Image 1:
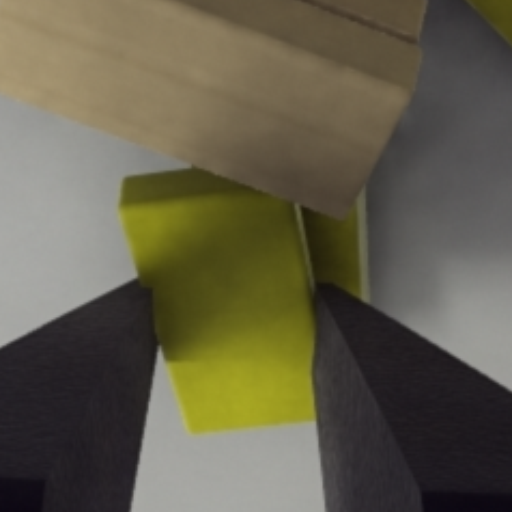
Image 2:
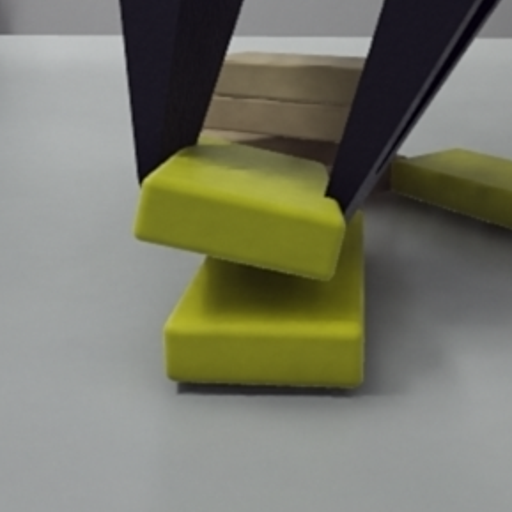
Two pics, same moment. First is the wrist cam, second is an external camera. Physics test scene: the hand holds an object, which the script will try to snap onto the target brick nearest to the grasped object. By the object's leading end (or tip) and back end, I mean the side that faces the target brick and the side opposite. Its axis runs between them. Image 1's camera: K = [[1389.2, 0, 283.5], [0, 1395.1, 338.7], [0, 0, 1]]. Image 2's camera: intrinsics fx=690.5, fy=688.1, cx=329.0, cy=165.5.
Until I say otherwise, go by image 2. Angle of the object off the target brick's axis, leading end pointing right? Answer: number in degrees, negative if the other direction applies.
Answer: -14

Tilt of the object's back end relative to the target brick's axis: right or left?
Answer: right

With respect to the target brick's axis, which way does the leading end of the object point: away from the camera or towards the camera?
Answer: towards

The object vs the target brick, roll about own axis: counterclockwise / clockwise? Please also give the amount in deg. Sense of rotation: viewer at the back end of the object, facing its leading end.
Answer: 7 deg counterclockwise

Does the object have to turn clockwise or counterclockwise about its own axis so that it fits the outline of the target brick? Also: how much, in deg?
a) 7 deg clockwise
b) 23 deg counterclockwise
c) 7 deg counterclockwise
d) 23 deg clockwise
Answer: a

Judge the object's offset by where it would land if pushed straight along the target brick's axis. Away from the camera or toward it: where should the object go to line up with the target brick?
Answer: Toward it

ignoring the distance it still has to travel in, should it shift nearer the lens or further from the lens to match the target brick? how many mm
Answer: nearer the lens, 1 mm

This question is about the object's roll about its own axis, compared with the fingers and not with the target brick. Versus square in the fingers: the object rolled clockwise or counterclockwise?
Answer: counterclockwise

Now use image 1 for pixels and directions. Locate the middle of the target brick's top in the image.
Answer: [279, 268]

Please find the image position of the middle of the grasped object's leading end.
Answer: [235, 287]

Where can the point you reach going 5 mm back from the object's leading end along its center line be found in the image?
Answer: [234, 313]

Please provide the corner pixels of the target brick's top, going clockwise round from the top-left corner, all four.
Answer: [184, 148], [357, 168], [360, 370], [215, 350]

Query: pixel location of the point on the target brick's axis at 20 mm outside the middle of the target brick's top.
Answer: [246, 387]

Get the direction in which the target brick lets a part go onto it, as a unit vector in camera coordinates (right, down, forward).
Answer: [0.21, -0.78, 0.59]

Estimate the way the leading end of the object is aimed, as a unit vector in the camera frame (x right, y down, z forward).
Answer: [-0.01, -0.71, 0.71]

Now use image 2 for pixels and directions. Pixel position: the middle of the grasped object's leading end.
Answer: [244, 218]

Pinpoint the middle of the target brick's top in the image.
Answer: [281, 253]

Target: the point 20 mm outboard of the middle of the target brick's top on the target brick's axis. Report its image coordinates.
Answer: [280, 105]

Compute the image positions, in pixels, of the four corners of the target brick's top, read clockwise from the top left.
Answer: [233, 204], [366, 208], [358, 331], [152, 322]

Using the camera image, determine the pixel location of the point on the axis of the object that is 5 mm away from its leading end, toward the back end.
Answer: [253, 182]

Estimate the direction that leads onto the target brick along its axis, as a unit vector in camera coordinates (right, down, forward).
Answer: [-0.01, 0.97, 0.25]

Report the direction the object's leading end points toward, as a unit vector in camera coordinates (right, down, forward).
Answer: [-0.24, 0.96, 0.13]

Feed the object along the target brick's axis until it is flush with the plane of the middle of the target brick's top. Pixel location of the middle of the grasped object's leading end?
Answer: [245, 251]

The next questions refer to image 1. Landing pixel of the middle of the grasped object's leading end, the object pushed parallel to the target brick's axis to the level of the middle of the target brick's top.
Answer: [242, 261]
